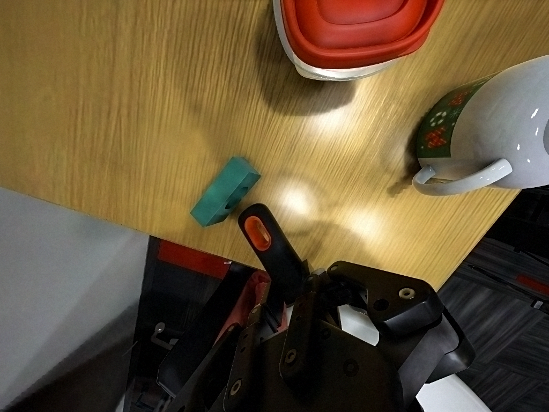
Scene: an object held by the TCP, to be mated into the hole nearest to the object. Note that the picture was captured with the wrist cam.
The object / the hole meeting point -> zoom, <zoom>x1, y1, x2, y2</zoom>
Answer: <zoom>190, 140, 350, 300</zoom>
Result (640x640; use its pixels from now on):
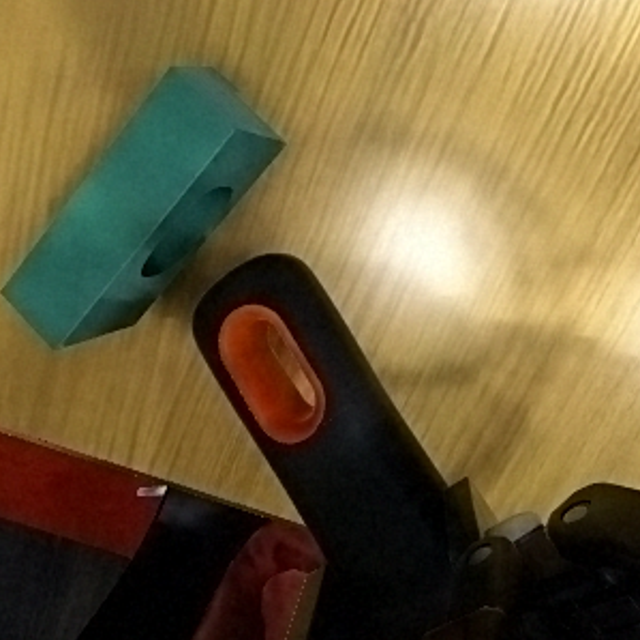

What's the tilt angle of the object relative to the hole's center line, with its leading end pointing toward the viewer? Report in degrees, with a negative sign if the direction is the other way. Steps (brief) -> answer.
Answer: If it were straight, the object would be seen about 77° from end-on
It's seen about 77° from end-on
Its back end leans 77 - 77 = 0°
Final answer: 0

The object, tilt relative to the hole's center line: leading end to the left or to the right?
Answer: right

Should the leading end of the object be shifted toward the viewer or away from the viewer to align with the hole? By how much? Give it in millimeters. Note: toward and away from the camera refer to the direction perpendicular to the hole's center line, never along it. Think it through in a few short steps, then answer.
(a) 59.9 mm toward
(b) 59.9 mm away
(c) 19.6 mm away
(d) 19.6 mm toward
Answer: Leading end at (232, 273), hole at (187, 232)
Gap along the axis ≈ 23.7 mm
Pushed straight in, it lands at (173, 214)
Its miss has a component of 22.5 px toward the viewer
Scale that way ≈ 1.15 px/mm
Offset = 22.5 / 1.15 = 19.6 mm
Final answer: c

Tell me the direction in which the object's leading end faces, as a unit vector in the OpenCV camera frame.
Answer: [-0.56, -0.82, 0.14]

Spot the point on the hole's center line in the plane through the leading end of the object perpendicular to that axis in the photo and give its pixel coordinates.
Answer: (240, 286)

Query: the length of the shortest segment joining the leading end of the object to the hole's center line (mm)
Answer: 19.6
